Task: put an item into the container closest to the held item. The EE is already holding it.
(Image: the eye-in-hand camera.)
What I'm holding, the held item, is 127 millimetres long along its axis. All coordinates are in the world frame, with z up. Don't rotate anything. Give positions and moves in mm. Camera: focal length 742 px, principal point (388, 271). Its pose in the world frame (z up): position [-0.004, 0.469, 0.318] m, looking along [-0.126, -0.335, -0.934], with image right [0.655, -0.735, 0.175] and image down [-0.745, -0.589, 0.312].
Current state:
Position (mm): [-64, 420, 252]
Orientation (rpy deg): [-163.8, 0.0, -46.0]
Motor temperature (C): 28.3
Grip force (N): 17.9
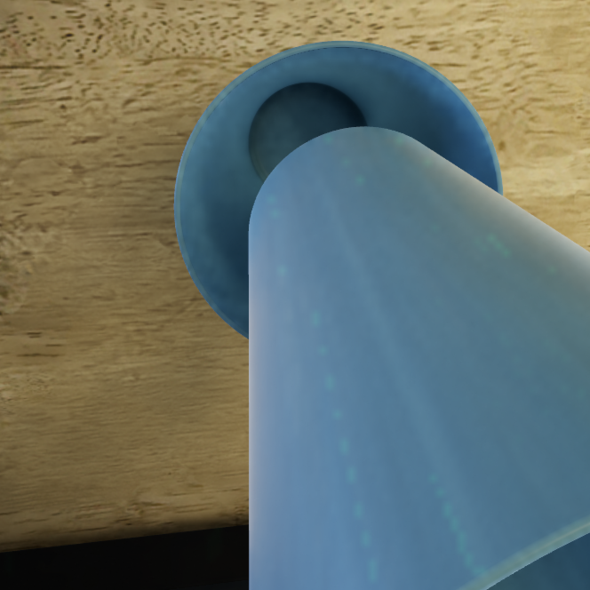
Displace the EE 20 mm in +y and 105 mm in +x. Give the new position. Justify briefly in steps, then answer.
Now at [-64, 420, 252]
Move by [105, 20, 0]
x: -64 + 105 = 41
y: 420 + 20 = 440
z: 252 + 0 = 252
Answer: [41, 440, 252]

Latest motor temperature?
28.3 C

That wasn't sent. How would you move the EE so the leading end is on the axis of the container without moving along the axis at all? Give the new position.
[-65, 421, 252]
